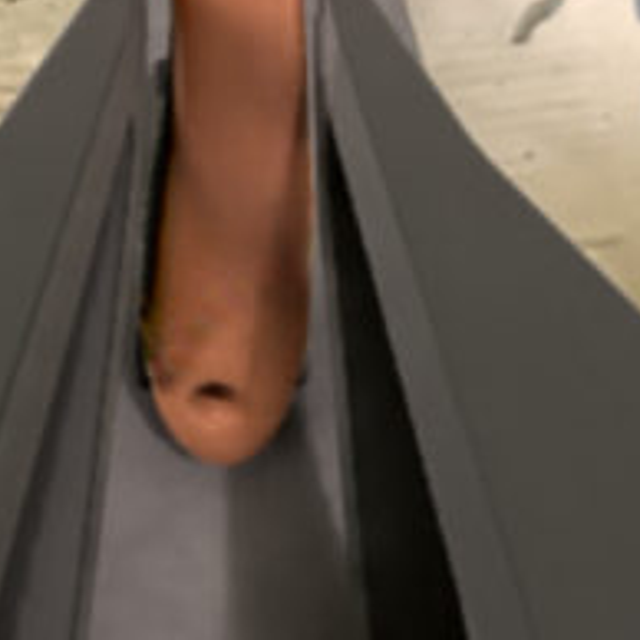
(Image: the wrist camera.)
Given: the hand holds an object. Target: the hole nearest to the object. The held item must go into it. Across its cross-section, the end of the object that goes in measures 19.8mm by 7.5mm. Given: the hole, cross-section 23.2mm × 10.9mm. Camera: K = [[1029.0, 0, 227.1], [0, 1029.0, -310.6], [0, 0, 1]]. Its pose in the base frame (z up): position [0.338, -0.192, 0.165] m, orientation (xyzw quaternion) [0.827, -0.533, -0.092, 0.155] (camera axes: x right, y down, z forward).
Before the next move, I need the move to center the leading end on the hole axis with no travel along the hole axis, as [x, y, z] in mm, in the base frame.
[0.0, -0.1, -11.8]
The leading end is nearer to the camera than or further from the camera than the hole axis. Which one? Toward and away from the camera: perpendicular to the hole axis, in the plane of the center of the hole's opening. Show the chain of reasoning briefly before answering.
Leading end at [221, 441], hole at [221, 350]
Gap along the axis ≈ 0.2 mm
Pushed straight in, it lands at [221, 442]
Its miss has a component of 91.6 px nearer to the camera
Scale that way ≈ 7.75 px/mm
Offset = 91.6 / 7.75 = 11.8 mm
So: Nearer
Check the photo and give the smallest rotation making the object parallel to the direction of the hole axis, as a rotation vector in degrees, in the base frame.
[0, -1, 0]
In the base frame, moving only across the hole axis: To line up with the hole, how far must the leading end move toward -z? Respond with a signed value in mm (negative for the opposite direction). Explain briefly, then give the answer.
Move to the right ≈ -0.2 mm, along [0.40, -0.92, 0.03]
Move further from the camera ≈ 11.8 mm, along [0.01, -0.02, -1.00]
z: -0.2 × 0.03 + 11.8 × -1.0 = -11.8 mm
So: 11.8
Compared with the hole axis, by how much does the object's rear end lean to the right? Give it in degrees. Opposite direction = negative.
0
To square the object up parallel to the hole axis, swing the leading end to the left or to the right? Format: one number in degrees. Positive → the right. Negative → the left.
0
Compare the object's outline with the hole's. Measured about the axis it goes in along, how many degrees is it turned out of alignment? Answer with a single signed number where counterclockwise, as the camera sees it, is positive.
-8 degrees
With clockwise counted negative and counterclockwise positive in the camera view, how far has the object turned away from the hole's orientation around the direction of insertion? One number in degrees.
-8°
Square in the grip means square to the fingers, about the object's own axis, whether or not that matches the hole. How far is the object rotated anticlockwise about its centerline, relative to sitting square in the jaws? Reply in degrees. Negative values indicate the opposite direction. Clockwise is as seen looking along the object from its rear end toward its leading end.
-6
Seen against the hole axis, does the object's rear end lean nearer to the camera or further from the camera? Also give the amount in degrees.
1° further
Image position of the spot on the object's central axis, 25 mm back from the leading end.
[223, 289]
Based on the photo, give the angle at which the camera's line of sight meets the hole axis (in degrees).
37
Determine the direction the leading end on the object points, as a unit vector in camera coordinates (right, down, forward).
[-0.01, 0.94, 0.33]
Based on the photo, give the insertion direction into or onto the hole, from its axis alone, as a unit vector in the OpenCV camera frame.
[-0.01, 0.94, 0.35]
